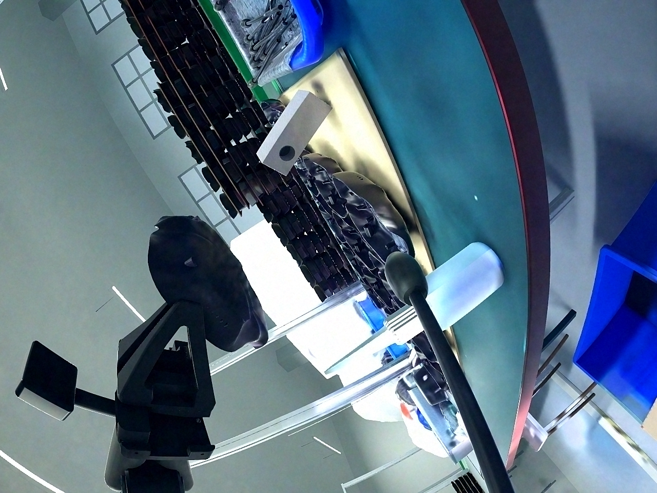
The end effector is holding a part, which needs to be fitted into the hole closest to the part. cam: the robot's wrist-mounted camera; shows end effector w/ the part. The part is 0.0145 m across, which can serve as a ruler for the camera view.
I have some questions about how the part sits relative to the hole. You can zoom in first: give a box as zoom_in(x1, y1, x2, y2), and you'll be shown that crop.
zoom_in(190, 60, 510, 380)
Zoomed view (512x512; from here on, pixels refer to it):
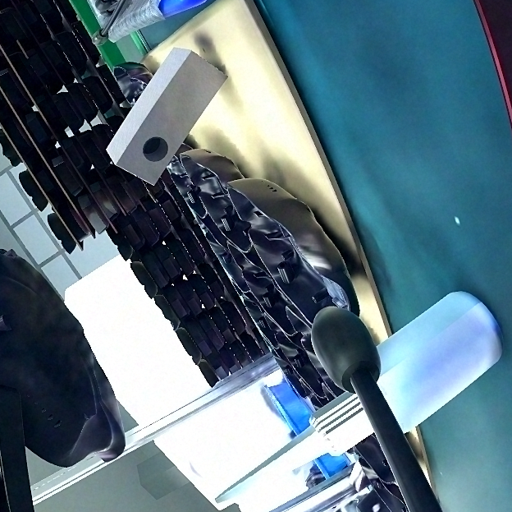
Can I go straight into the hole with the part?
No. Tilt the part's back end 19.5 degrees right and 9.7 degrees toward the bottom of the picture, pivoting on its leading end. Move the part 2 mm left and 1 mm toward the bottom of the picture. Then push it straight in.
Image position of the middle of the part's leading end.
[330, 321]
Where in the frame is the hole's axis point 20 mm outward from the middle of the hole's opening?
[164, 158]
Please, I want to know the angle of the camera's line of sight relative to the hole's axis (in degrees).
20.6 degrees
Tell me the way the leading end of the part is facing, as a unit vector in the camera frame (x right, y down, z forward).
[-0.03, -0.42, 0.91]
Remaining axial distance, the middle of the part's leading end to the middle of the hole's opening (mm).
182 mm
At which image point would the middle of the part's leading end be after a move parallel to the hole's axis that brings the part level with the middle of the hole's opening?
[159, 146]
